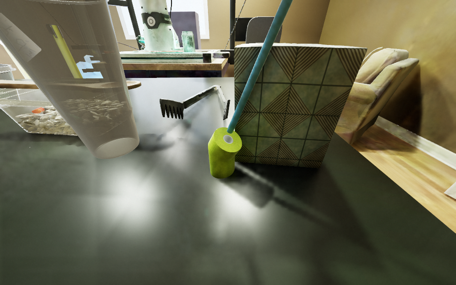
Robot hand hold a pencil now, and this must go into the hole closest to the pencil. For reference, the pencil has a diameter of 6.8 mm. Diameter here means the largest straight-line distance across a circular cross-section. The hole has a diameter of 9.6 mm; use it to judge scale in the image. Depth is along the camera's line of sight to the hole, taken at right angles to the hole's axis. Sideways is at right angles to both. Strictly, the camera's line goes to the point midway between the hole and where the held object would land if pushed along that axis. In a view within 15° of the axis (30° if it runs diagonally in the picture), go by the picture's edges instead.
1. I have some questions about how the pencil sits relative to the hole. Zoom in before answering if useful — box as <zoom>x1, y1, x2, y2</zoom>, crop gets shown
<zoom>160, 80, 260, 180</zoom>
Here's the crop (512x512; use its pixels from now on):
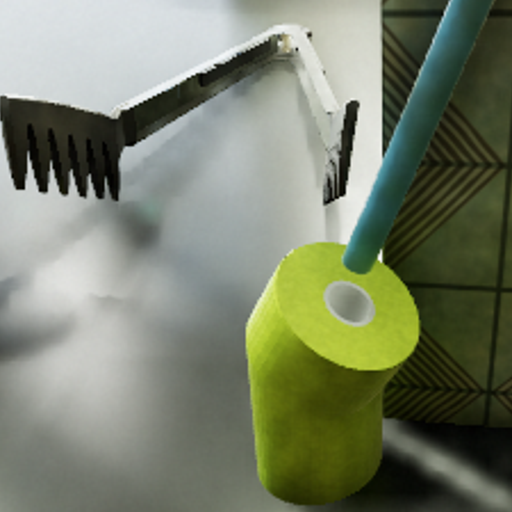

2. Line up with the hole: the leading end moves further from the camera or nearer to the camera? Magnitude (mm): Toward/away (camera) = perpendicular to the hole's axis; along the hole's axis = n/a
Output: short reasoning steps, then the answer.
Leading end at [355, 267], hole at [349, 303]
Gap along the axis ≈ 5.2 mm
Pushed straight in, it lands at [345, 282]
Its miss has a component of 14.7 px further from the camera
Scale that way ≈ 3.34 px/mm
Offset = 14.7 / 3.34 = 4.4 mm
So: Nearer, 4.4 mm

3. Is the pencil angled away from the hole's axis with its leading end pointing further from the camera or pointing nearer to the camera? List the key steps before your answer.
If it were straight, the pencil would be seen about 48° from end-on
It's seen about 59° from end-on
Its tail end leans 59 - 48 = 11° further from the camera, so its leading end points nearer to the camera
So: Nearer

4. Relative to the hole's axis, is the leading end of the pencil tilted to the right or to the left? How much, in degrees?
Right, 9°

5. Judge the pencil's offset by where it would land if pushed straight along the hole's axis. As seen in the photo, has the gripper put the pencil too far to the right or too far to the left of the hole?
It has put it too far to the left.

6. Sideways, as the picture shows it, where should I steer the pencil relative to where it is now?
Further right
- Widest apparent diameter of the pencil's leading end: 33 px
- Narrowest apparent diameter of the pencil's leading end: 17 px
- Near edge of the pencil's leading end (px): [350, 274]
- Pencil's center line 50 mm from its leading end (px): [456, 36]
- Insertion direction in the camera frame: [-0.40, 0.57, 0.72]
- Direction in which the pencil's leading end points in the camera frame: [-0.34, 0.75, 0.57]
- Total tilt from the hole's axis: 14°
